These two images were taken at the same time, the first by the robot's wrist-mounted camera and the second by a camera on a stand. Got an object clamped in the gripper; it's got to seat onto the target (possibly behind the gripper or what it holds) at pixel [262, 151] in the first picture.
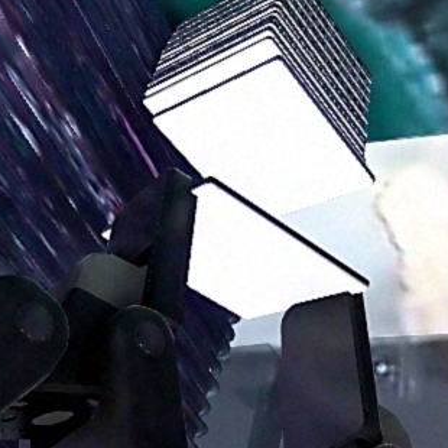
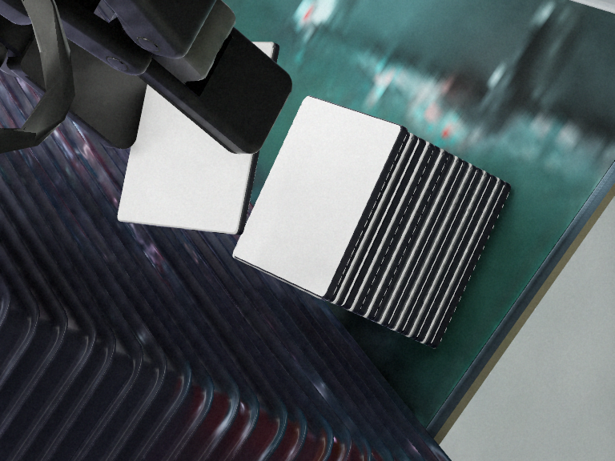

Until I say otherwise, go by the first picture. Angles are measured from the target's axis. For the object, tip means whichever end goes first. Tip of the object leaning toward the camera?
Yes
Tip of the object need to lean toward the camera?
No
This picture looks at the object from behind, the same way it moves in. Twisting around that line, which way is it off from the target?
Counterclockwise.
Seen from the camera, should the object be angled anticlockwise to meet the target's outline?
No
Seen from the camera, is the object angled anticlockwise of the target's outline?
Yes
